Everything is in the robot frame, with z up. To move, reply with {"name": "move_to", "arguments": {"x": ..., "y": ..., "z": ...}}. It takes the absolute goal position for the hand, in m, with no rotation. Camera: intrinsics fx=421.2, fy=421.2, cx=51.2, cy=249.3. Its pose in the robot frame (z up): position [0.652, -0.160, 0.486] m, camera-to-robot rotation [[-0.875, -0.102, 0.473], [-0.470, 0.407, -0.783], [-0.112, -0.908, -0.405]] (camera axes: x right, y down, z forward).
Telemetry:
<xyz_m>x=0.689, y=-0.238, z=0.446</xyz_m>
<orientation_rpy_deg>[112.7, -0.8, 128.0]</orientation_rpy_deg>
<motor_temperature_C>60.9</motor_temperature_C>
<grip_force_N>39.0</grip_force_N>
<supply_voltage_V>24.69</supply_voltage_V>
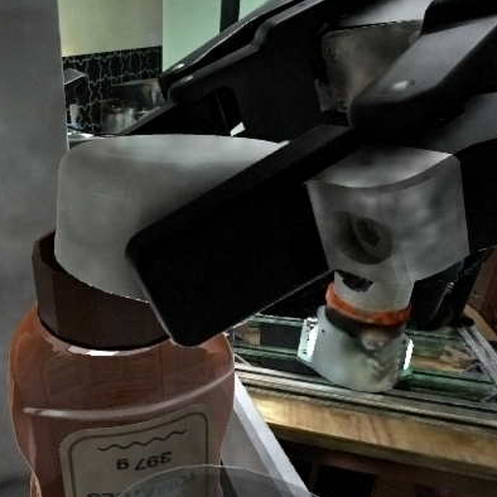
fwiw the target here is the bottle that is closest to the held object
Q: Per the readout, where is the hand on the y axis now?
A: -0.238 m
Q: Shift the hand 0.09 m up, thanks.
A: {"name": "move_to", "arguments": {"x": 0.689, "y": -0.238, "z": 0.536}}
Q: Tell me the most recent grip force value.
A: 39.0 N
